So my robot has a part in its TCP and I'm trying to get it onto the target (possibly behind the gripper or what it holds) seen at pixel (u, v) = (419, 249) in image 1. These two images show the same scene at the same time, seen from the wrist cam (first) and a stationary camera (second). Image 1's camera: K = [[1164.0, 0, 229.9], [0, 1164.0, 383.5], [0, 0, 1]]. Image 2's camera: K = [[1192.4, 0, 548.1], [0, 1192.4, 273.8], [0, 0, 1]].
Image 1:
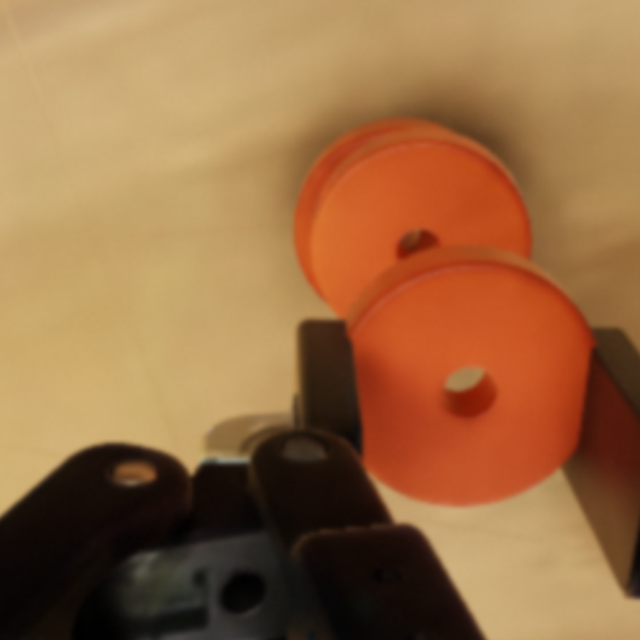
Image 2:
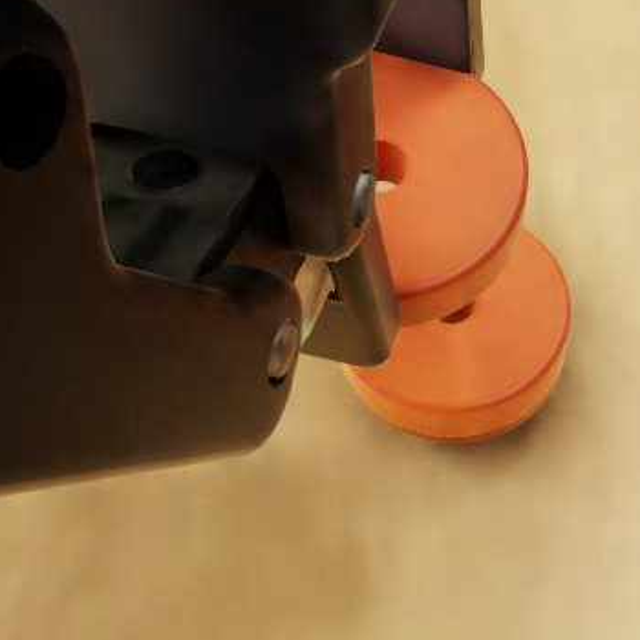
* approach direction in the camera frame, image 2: [-0.05, 0.53, 0.84]
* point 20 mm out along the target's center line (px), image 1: (423, 291)

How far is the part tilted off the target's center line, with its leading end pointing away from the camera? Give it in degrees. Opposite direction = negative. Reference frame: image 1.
2
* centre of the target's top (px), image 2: (452, 302)
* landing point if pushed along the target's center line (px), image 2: (396, 320)
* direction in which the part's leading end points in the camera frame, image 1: [0.03, -0.37, 0.93]
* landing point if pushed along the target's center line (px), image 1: (446, 292)
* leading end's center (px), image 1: (456, 364)

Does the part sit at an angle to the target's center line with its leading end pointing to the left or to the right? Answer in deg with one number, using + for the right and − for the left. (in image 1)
-5

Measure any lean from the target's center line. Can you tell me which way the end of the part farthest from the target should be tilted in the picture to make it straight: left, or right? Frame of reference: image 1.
Left

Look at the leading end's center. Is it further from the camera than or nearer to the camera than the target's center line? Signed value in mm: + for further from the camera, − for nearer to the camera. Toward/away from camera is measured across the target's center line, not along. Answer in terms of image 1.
8.2

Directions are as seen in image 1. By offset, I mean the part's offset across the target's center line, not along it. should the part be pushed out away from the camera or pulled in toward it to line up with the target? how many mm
pulled in toward the camera, 8.2 mm
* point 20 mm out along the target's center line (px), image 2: (449, 229)
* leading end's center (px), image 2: (383, 204)
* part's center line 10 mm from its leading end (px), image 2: (380, 164)
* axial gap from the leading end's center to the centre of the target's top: 30.3 mm
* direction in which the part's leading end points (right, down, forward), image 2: [-0.09, 0.45, 0.89]
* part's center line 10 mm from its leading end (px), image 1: (467, 390)

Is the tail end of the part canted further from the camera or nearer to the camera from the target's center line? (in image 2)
nearer

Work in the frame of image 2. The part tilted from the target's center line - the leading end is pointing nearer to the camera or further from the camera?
further
